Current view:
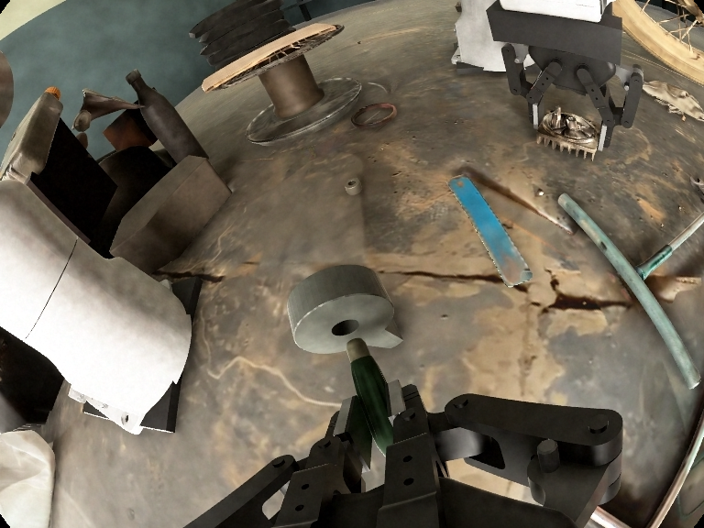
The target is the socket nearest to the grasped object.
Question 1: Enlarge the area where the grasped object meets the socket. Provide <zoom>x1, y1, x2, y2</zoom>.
<zoom>280, 300, 390, 410</zoom>
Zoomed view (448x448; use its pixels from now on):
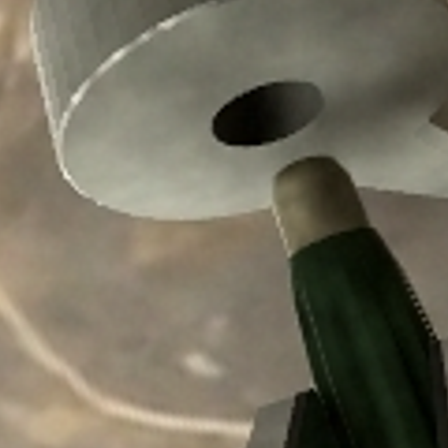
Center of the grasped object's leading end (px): (301, 163)
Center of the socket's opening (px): (268, 114)
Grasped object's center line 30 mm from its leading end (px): (379, 372)
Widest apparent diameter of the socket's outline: 118 px
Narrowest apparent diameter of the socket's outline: 58 px
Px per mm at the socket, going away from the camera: 3.6
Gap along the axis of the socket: 7.6 mm
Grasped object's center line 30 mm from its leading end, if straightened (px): (376, 366)
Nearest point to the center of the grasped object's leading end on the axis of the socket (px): (284, 162)
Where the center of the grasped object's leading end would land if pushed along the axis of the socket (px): (284, 116)
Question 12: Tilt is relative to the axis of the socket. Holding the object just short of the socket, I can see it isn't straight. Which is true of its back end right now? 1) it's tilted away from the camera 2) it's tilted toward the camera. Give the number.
1
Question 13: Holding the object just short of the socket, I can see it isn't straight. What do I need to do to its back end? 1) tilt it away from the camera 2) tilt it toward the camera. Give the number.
2
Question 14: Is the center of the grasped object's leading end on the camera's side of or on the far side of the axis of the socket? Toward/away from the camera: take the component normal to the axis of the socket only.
Far side
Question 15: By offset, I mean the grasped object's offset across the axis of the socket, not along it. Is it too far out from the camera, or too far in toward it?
Too far out from the camera, 2.0 mm.
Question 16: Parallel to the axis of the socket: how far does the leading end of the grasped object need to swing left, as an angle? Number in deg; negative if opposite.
-0.3
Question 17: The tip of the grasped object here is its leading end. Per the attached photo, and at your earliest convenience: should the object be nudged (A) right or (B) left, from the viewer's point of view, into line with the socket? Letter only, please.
B
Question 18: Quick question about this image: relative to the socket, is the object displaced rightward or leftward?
It's displaced rightward.
